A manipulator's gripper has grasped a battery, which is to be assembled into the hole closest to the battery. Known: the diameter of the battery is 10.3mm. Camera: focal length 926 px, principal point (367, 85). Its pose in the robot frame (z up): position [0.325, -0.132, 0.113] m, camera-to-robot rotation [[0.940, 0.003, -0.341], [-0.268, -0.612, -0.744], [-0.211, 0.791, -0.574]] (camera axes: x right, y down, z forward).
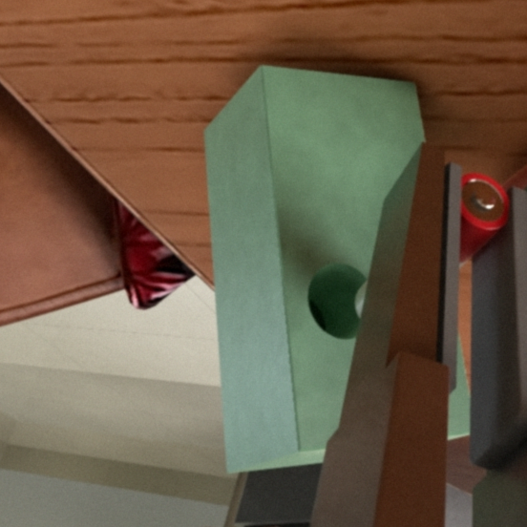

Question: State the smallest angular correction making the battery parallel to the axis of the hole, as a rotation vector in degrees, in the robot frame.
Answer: [4, -4, -8]
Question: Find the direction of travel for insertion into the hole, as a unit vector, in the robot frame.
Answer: [-0.71, -0.71, 0.00]
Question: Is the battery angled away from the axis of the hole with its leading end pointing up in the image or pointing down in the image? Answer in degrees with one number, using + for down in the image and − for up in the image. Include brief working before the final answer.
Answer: Leading end at (378, 307)
30 mm back along its center line: (446, 237)
If it were straight, that would be at (465, 263)
The difference has a component of 31.9 px up in the image
At about 6.07 px/mm, that's 31.9 / 6.07 = 5.3 mm
Its tail end leans asin(5.3 / 30) = 10° that way, so its leading end points down in the image
Answer: +10
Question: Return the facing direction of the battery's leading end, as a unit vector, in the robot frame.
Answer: [-0.60, -0.79, 0.11]
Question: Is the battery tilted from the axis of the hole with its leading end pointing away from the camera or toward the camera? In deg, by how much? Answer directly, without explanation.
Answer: 1° away
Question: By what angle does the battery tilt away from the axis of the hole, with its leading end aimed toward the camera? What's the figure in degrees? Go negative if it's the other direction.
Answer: -1
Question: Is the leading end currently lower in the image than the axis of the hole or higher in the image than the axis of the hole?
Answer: lower
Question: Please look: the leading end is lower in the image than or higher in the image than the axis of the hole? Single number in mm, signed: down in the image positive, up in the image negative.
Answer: +4.4
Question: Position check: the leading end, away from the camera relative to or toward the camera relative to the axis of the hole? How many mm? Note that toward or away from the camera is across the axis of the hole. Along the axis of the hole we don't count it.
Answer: 4.4 mm away
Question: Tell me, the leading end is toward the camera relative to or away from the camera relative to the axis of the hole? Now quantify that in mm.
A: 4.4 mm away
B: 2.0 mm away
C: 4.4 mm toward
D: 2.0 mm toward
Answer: A
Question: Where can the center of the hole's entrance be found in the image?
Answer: (342, 300)
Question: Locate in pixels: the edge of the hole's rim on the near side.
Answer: (312, 316)
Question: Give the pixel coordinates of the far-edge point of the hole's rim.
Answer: (371, 285)
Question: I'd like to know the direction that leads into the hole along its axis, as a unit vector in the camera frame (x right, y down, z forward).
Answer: [-0.48, 0.43, 0.77]
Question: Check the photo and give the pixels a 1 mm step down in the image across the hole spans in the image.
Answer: 5.3
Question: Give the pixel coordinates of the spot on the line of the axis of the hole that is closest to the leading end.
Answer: (350, 295)
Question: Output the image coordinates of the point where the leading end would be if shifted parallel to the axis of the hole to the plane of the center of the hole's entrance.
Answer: (370, 312)
